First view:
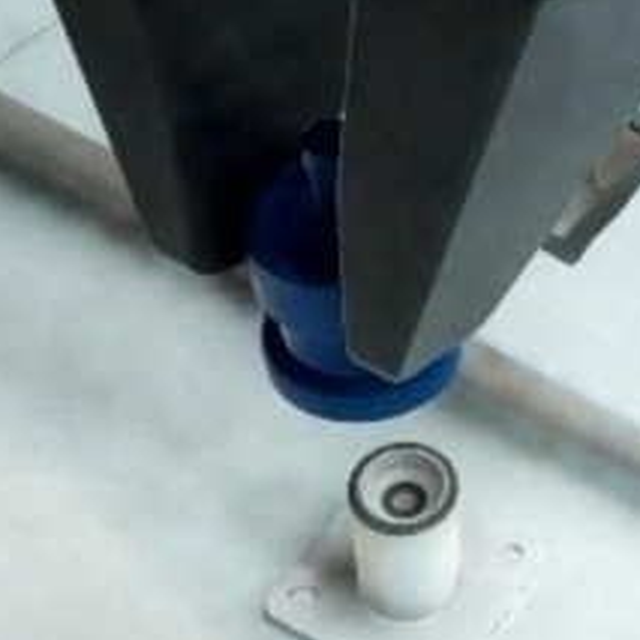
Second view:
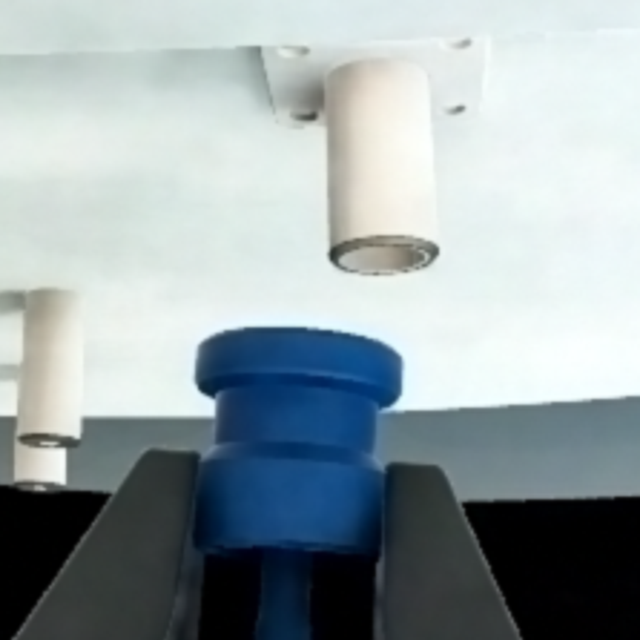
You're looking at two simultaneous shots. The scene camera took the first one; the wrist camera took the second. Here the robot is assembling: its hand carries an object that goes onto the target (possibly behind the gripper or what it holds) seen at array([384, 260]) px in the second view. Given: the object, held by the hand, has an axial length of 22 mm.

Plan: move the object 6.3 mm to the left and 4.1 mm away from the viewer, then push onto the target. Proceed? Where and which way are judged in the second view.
Not yet. That move goes the wrong way. Swing the object's tail end 4° to the right, pivoting on its leading end. Shift the object 6.3 mm to the right and 4.1 mm away from the viewer. Then push it straight on.
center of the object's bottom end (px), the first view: (366, 351)
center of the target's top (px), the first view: (403, 485)
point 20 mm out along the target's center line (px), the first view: (395, 327)
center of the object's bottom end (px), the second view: (300, 350)
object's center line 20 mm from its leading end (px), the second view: (283, 629)
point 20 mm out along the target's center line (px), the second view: (394, 521)
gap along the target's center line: 8.0 mm
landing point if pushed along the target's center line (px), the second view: (298, 245)
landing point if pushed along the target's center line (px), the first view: (371, 410)
